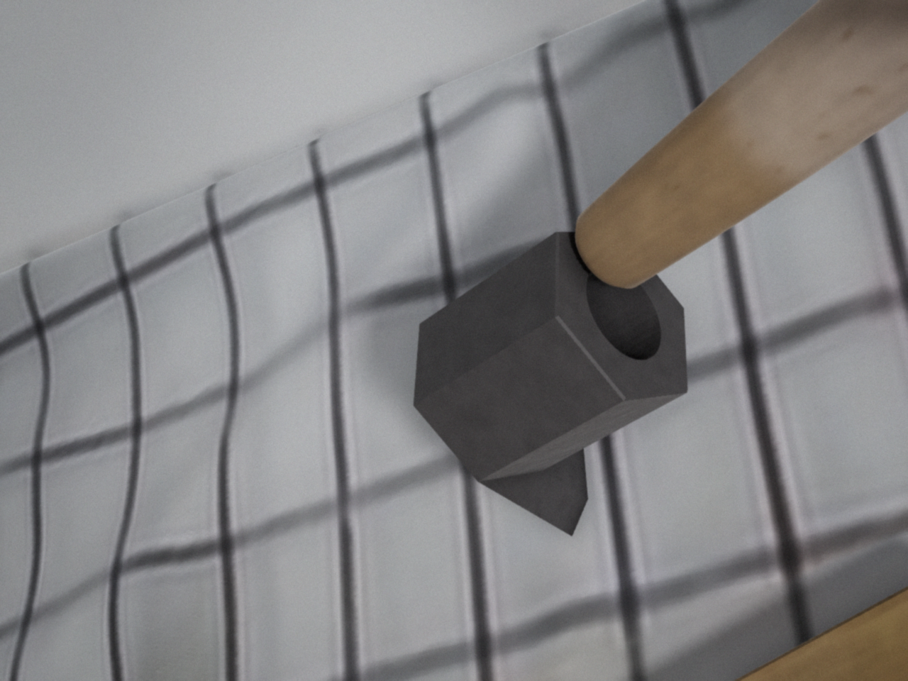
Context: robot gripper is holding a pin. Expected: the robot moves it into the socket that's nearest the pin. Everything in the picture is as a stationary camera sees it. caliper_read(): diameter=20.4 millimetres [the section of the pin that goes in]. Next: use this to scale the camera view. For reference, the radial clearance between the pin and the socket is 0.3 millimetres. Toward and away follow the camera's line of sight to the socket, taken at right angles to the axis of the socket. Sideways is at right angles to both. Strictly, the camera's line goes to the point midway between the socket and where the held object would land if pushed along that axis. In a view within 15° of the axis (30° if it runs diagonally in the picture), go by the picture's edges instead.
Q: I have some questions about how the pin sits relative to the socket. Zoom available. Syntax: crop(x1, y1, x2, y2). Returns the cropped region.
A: crop(378, 0, 908, 530)
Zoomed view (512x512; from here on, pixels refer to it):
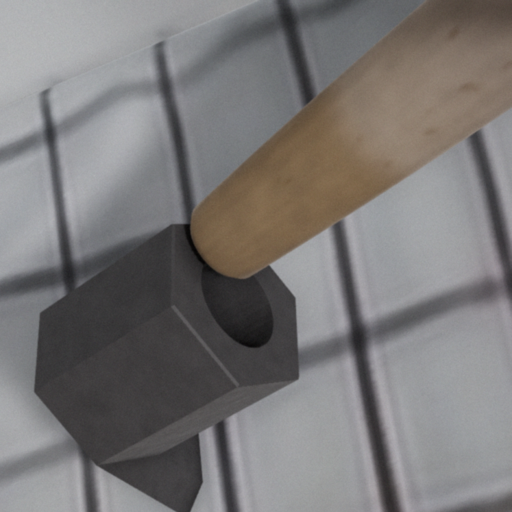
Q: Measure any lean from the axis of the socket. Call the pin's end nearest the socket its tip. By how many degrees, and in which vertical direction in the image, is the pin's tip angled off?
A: 4° down
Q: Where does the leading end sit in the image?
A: (214, 248)
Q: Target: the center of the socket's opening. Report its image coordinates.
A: (237, 301)
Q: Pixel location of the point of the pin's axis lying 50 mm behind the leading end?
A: (397, 108)
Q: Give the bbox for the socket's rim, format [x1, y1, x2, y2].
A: [201, 255, 273, 347]
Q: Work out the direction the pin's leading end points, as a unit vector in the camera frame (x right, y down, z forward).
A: [-0.62, 0.49, 0.61]
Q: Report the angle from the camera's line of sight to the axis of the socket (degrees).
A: 56°
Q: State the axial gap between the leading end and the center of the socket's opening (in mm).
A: 1.3 mm
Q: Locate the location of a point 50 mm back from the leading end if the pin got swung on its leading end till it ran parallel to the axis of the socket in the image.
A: (405, 125)
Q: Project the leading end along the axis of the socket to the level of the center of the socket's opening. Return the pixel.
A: (209, 251)
